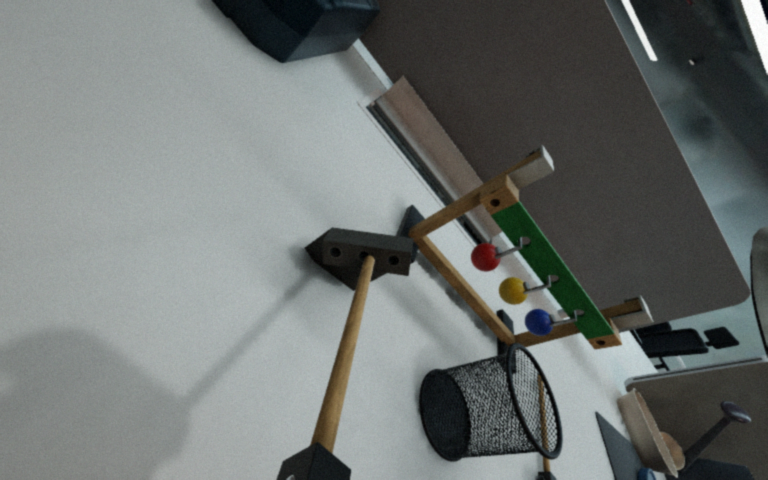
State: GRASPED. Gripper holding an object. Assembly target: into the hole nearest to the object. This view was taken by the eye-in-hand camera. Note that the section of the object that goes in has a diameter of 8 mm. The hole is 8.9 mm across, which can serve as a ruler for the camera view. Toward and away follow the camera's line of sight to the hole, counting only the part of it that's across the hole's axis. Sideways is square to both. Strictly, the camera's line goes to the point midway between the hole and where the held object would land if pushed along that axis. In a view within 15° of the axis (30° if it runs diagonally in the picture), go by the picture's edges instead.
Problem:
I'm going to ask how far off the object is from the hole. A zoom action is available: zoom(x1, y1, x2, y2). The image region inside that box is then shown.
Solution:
zoom(310, 210, 410, 310)
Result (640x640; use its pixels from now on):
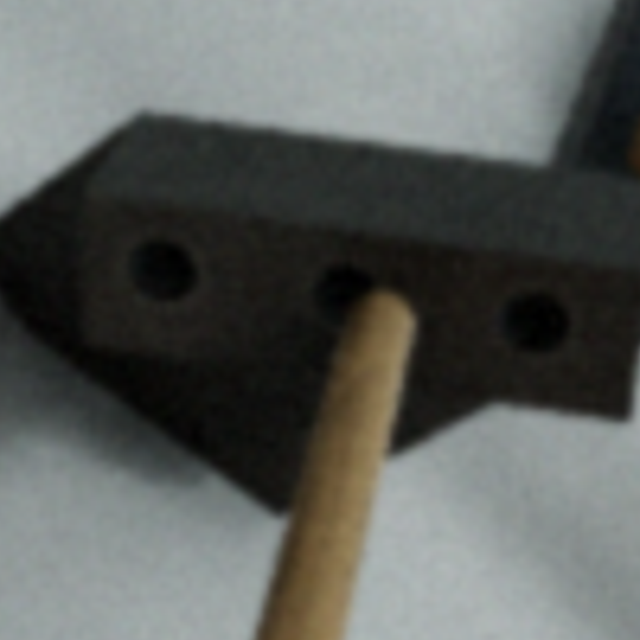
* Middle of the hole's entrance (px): (346, 296)
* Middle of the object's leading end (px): (381, 317)
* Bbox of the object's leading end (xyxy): [348, 287, 414, 347]
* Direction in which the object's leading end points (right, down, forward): [0.07, -0.37, 0.93]
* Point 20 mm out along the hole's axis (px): (312, 378)
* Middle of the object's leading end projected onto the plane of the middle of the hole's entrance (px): (386, 303)
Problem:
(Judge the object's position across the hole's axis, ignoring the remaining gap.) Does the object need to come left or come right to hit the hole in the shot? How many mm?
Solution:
Left, 4.9 mm
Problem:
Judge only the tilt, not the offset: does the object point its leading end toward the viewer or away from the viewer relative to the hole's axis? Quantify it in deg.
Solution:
Away, 4 degrees
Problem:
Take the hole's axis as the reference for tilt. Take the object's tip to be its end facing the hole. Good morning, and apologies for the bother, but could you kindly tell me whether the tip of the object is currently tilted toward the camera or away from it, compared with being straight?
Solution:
Away
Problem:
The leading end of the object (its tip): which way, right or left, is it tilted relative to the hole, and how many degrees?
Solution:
Left, 3°
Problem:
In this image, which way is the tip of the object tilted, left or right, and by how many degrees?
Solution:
Left, 3 degrees
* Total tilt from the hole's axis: 5 degrees
